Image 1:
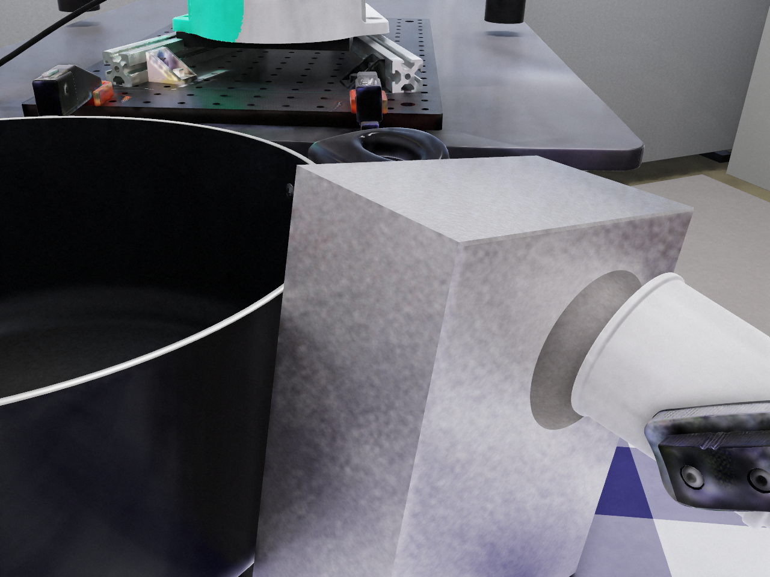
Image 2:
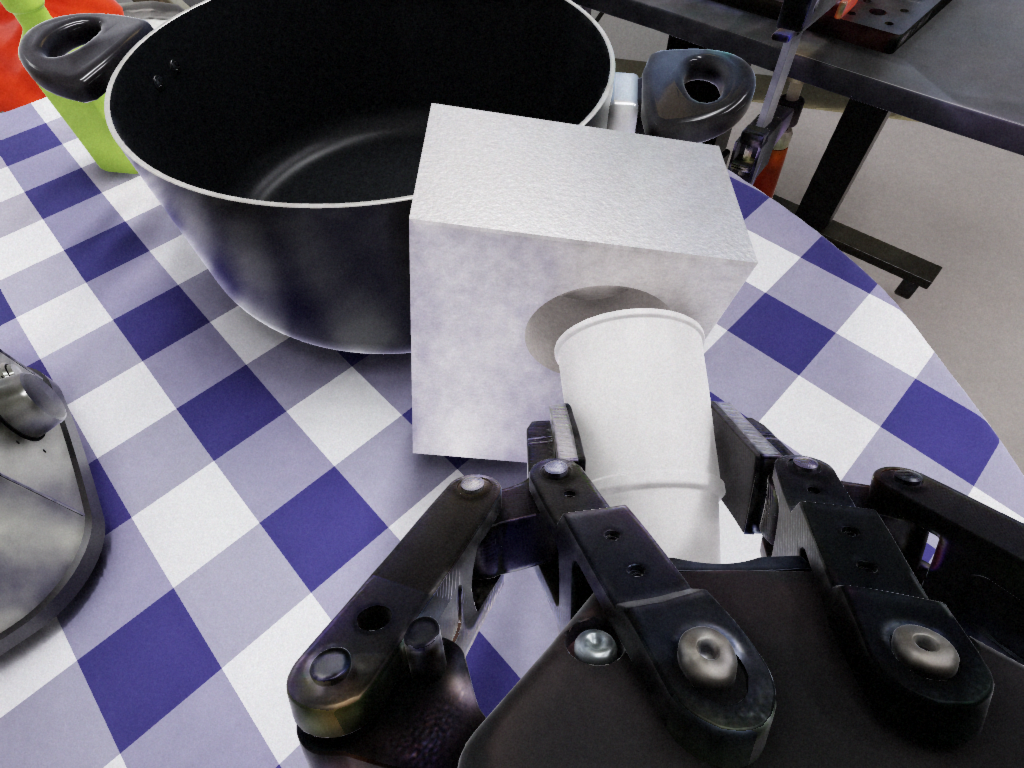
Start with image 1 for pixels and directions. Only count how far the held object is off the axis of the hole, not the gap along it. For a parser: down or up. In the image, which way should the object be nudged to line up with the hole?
down

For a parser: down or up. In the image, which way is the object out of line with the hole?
up

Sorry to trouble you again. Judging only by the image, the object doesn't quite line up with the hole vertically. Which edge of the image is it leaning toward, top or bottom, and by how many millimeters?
Top, 6 mm

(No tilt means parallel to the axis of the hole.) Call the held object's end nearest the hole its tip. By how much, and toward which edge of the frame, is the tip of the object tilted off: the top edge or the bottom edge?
7° toward the top edge

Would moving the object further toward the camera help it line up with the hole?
Yes

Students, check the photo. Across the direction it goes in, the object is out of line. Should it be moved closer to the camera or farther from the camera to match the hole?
Closer

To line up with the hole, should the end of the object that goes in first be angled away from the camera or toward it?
away

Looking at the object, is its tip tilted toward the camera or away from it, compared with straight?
toward
